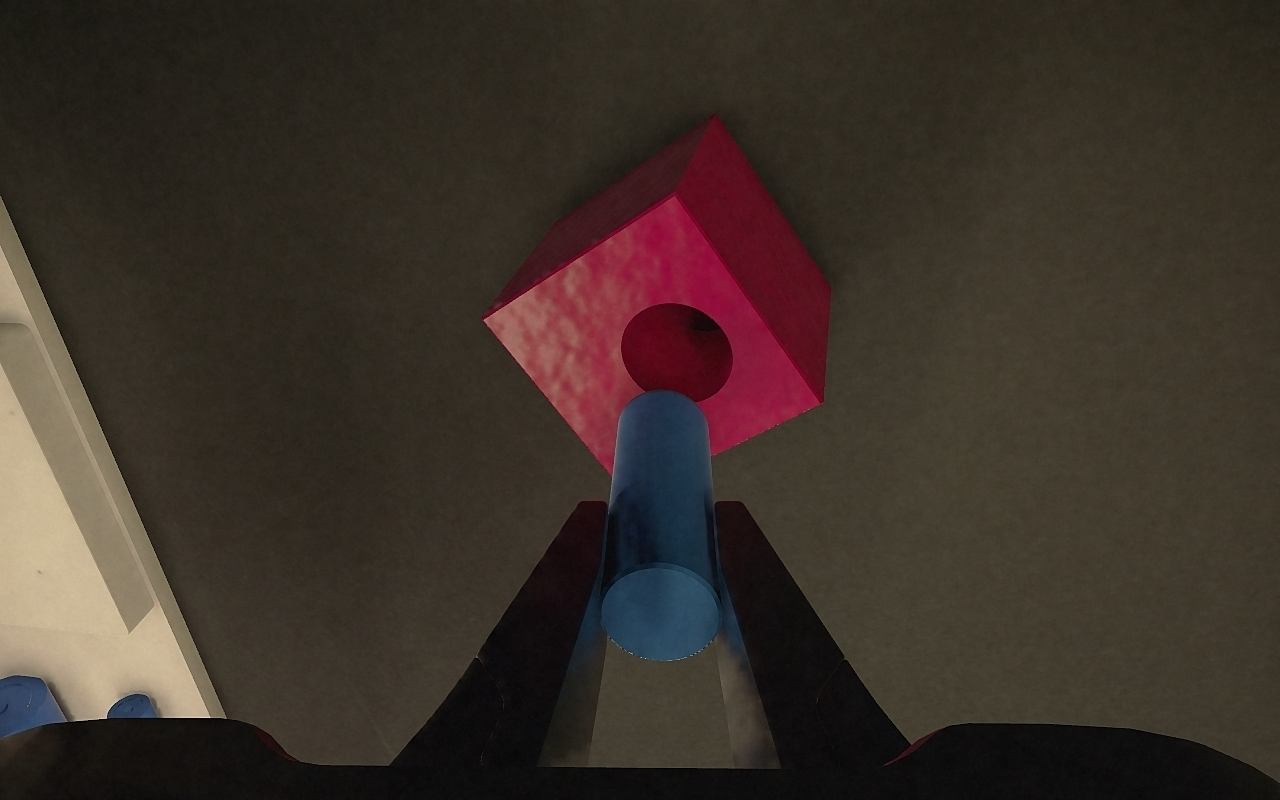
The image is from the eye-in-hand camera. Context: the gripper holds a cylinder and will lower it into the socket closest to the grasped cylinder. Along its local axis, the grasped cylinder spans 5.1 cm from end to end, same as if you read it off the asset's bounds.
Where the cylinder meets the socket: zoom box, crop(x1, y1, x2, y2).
crop(250, 100, 850, 700)
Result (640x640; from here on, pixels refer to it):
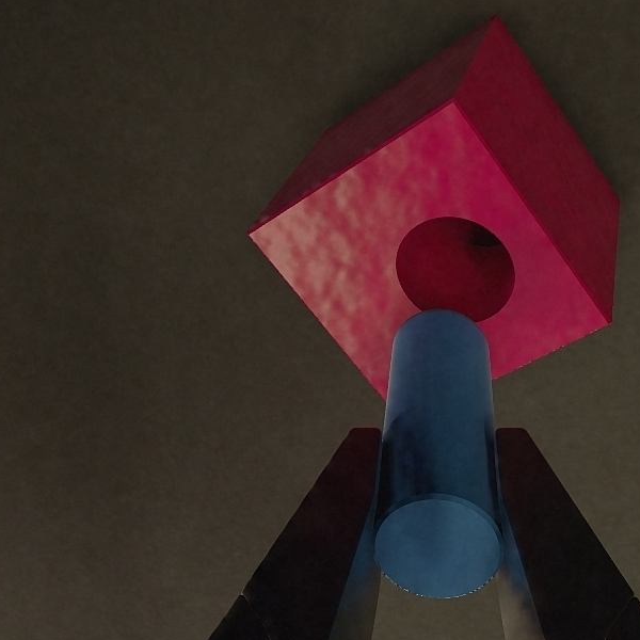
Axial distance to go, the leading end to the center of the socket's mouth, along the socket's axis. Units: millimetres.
11 mm
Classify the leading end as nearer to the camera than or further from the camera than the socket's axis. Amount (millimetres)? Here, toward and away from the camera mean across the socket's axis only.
9 mm further
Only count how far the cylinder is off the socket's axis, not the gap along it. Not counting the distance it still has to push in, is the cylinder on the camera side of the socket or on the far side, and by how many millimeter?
On the far side, 9 mm.
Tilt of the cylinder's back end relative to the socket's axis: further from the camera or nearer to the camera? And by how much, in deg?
7 deg nearer
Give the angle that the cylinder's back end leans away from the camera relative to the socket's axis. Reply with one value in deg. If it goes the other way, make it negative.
-7
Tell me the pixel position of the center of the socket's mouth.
[454, 272]
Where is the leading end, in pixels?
[440, 351]
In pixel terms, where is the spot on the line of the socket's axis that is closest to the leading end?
[443, 304]
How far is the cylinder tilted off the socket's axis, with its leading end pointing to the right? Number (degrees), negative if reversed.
-8
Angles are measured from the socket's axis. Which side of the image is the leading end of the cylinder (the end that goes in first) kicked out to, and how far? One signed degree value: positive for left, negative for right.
8°
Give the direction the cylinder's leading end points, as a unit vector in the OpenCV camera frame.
[0.03, -0.45, 0.89]
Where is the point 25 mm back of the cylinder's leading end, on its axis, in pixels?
[438, 433]
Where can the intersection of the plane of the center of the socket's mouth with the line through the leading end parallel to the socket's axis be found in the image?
[451, 317]
